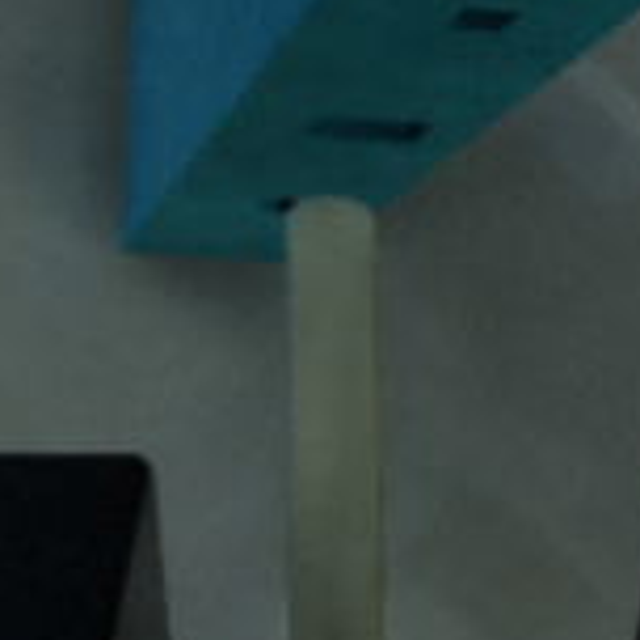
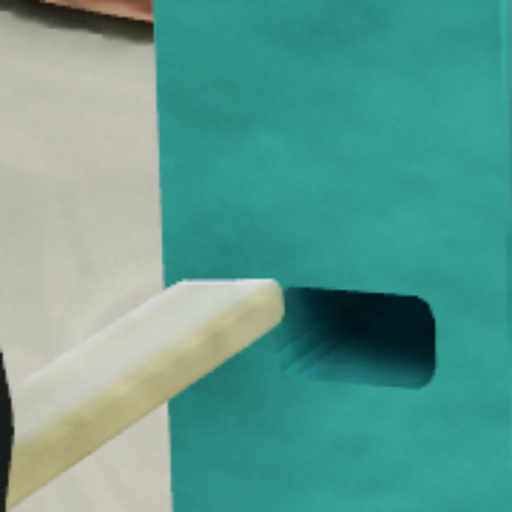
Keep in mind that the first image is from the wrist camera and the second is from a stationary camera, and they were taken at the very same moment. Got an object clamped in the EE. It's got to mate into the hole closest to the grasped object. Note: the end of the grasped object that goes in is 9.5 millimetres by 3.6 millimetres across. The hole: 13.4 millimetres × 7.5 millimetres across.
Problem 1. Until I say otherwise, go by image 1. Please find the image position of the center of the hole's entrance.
(365, 129)
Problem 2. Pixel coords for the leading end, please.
(330, 199)
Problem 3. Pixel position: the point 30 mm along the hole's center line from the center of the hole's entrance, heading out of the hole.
(370, 408)
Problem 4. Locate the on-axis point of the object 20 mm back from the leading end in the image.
(333, 394)
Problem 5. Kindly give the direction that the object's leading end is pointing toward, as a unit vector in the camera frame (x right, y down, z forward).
[0.01, -0.93, 0.37]
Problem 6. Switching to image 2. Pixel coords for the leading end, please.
(236, 297)
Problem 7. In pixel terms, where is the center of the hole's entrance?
(354, 337)
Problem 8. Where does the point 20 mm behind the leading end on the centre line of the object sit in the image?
(131, 366)
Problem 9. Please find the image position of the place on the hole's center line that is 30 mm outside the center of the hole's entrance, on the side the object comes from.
(202, 446)
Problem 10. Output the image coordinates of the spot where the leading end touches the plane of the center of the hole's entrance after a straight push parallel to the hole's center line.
(284, 265)
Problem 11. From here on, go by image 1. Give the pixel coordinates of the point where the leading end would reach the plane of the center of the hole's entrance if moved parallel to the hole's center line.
(329, 111)
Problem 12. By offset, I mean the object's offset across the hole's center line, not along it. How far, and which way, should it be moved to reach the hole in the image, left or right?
3.9 mm right
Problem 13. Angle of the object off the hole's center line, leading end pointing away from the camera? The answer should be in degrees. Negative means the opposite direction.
0
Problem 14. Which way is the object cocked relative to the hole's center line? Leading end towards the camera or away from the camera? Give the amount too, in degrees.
0°
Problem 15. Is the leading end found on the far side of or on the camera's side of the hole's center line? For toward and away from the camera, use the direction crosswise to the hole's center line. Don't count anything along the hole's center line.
camera's side
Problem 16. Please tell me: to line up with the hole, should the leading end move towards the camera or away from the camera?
away
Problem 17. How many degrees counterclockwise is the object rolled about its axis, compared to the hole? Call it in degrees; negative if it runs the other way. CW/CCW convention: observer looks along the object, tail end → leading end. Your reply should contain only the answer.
+5
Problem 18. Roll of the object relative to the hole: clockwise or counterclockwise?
counterclockwise
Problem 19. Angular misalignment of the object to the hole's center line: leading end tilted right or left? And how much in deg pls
0°
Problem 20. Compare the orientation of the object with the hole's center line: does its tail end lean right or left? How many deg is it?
0°
